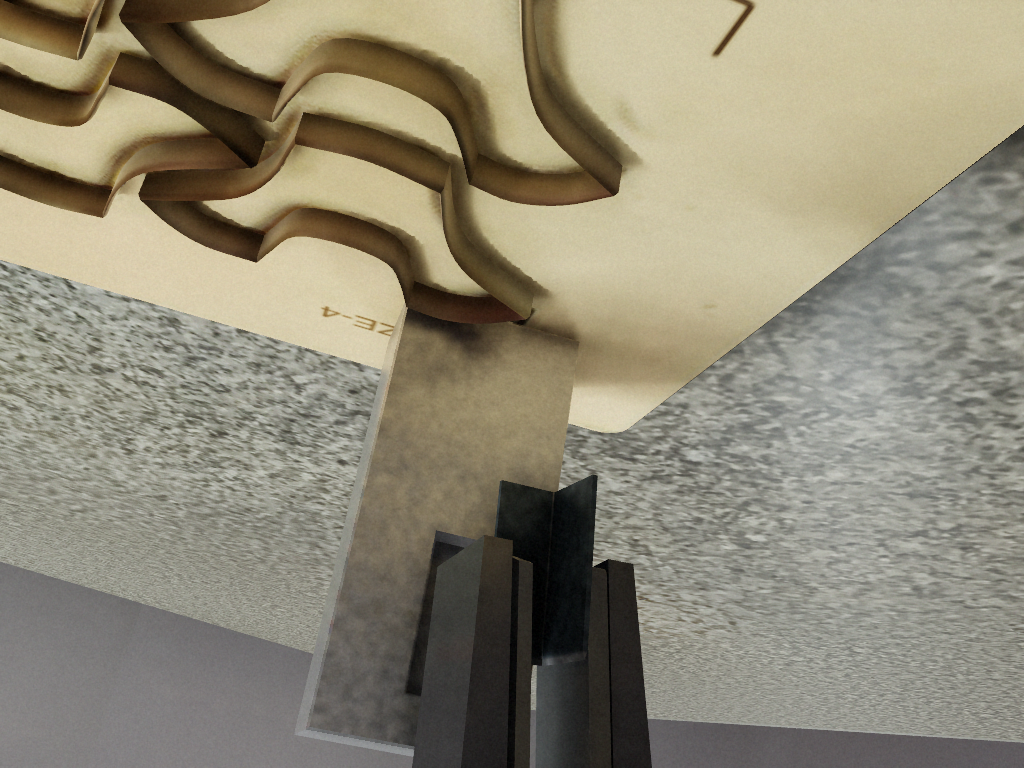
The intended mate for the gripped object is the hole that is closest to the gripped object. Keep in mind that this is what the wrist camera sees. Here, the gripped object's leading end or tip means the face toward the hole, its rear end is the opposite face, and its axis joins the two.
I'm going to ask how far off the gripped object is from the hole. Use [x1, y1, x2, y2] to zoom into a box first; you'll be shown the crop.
[290, 430, 620, 760]
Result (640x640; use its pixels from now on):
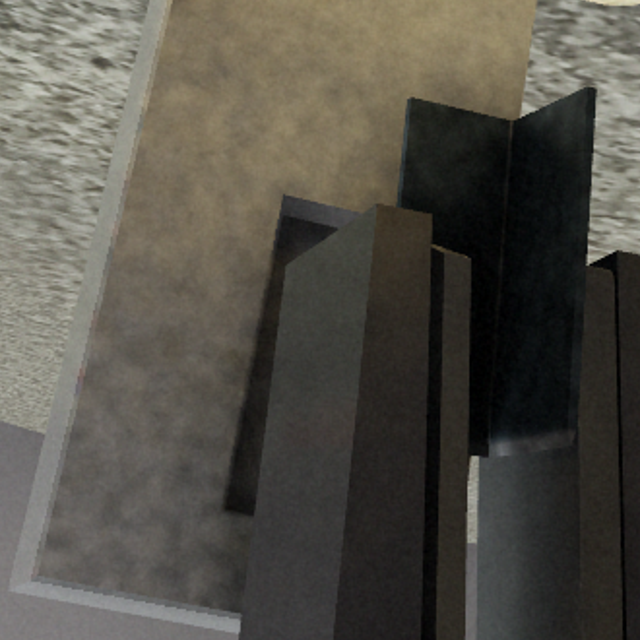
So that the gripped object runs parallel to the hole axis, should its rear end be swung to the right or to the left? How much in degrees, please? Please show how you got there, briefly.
Leading end at (448, 275)
10 mm back along its center line: (513, 252)
If it were straight, that would be at (491, 247)
The difference has a component of 22.9 px to the right
At about 13.9 px/mm, that's 22.9 / 13.9 = 1.6 mm
Its rear end leans asin(1.6 / 10) = 9° that way, so its leading end points to the left
So: 9° left
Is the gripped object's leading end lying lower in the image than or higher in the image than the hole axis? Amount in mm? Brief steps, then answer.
Leading end at (448, 275), hole at (322, 361)
Gap along the axis ≈ 34.9 mm
Pushed straight in, it lands at (334, 348)
Its miss has a component of 13.8 px toward the top of the picture
Scale that way ≈ 11.34 px/mm
Offset = 13.8 / 11.34 = 1.2 mm
So: 1.2 mm higher
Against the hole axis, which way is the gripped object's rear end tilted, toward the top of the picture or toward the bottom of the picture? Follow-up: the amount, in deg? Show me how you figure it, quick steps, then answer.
Leading end at (448, 275)
10 mm back along its center line: (513, 252)
If it were straight, that would be at (491, 247)
The difference has a component of 3.6 px toward the bottom of the picture
At about 14.57 px/mm, that's 3.6 / 14.57 = 0.2 mm
Its rear end leans asin(0.2 / 10) = 1° that way, so its leading end points toward the top of the picture
So: 1° down
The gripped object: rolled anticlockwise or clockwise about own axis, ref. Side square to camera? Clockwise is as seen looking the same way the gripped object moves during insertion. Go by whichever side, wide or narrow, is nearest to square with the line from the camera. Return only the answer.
clockwise
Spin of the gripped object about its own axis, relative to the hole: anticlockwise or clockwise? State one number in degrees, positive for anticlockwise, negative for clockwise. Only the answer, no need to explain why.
4
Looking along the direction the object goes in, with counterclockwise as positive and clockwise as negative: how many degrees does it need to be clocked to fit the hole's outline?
-4°
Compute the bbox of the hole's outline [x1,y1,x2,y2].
[220, 194, 414, 538]
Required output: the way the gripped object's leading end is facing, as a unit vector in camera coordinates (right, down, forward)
[-0.44, 0.32, 0.84]
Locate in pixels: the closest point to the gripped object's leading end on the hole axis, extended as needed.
(434, 290)
